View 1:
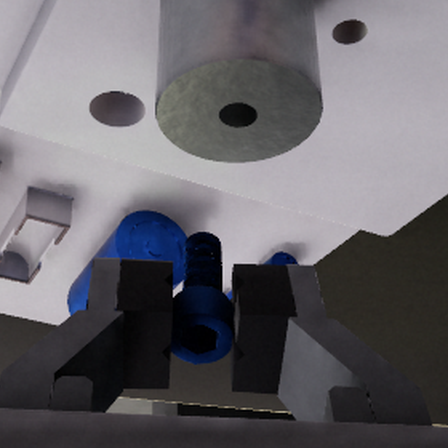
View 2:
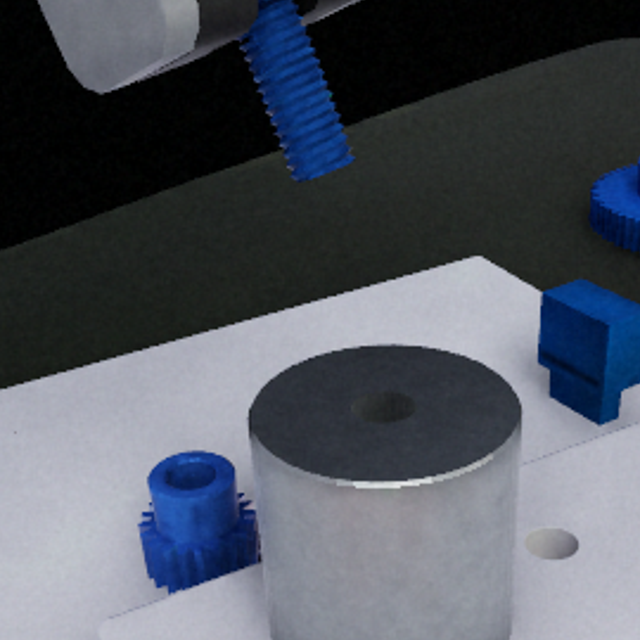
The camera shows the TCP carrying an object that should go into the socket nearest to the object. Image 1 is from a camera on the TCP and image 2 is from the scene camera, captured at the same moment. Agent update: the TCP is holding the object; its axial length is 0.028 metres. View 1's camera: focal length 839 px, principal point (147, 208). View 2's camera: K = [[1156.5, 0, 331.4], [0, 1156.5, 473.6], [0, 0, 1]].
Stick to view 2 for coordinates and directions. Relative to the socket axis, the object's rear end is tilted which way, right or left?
Left
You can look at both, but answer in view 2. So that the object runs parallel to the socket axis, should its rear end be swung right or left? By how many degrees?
Right, 19°
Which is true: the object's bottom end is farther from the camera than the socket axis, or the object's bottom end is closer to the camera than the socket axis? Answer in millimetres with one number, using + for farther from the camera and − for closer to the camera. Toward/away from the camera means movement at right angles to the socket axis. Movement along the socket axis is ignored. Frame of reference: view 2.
-5
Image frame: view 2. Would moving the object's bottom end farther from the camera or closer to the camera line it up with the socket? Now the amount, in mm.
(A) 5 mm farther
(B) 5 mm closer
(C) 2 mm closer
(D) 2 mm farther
A
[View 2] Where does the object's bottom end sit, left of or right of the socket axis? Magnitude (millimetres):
Left, 6 mm
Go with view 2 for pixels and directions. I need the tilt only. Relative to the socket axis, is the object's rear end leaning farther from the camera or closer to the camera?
Farther
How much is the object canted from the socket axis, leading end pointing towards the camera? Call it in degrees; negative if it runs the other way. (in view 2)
13
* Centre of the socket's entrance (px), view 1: (238, 115)
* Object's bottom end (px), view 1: (202, 245)
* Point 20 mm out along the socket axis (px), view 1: (239, 187)
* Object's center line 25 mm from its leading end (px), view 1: (200, 327)
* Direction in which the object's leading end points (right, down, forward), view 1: [0.07, -0.57, 0.82]
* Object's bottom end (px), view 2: (324, 172)
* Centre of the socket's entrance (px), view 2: (384, 406)
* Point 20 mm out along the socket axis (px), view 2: (380, 275)
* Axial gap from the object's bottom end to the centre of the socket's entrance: 36 mm
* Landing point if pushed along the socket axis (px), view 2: (338, 428)
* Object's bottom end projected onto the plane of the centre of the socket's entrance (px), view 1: (203, 109)
